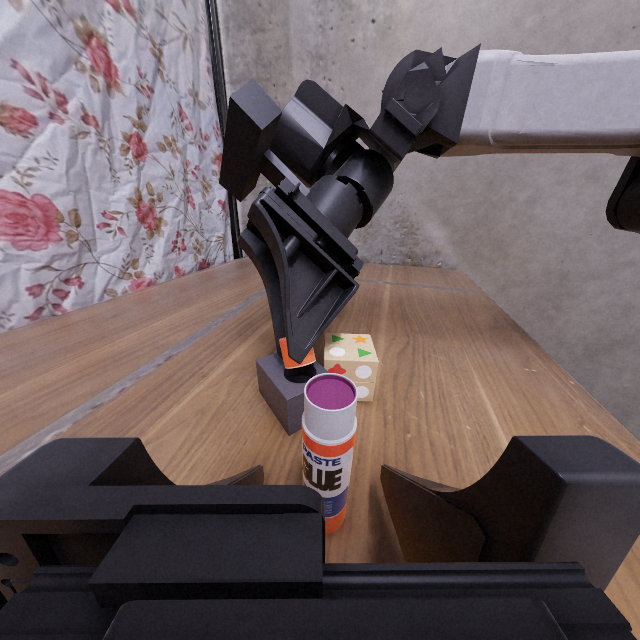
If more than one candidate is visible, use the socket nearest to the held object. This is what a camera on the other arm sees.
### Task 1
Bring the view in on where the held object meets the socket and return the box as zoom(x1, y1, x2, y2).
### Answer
zoom(250, 310, 350, 410)
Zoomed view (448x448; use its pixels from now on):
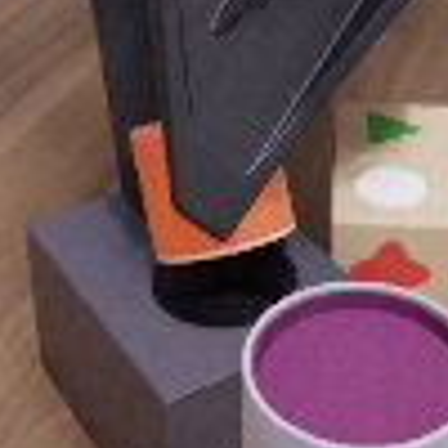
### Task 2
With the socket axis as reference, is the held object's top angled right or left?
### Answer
Left
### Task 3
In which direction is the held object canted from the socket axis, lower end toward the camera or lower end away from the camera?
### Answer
Toward
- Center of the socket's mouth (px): (225, 278)
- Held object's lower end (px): (226, 242)
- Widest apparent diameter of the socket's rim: 147 px
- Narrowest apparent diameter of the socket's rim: 93 px
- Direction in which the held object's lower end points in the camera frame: [0.22, 0.98, 0.01]
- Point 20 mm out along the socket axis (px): (223, 193)
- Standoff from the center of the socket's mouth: 8.3 mm
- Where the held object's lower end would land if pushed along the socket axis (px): (227, 276)
